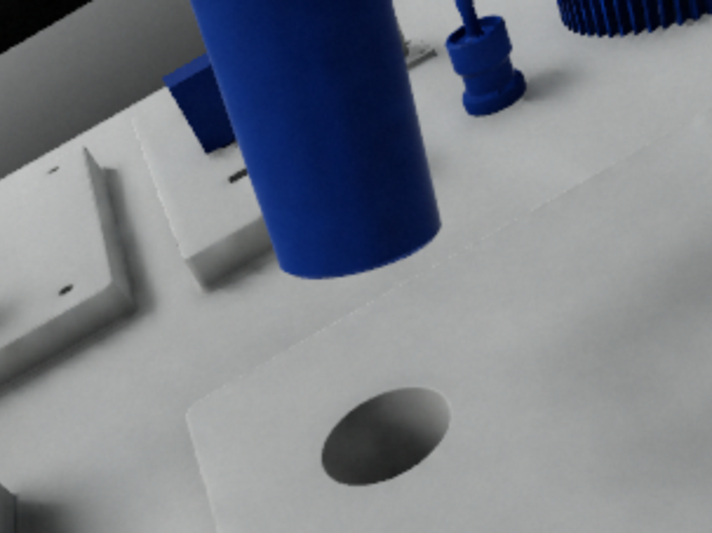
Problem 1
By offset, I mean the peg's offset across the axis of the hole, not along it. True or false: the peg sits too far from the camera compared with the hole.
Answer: False
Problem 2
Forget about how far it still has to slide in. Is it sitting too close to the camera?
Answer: Yes
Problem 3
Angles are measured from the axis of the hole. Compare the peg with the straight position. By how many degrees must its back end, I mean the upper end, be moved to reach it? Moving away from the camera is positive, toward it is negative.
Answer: -8°
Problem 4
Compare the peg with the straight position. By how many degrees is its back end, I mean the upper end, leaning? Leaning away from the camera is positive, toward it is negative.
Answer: +8°
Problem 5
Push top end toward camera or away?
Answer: toward
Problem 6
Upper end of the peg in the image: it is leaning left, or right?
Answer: right
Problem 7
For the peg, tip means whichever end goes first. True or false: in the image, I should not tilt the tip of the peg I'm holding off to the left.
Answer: True
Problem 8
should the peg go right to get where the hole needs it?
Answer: no
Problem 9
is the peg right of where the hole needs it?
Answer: yes
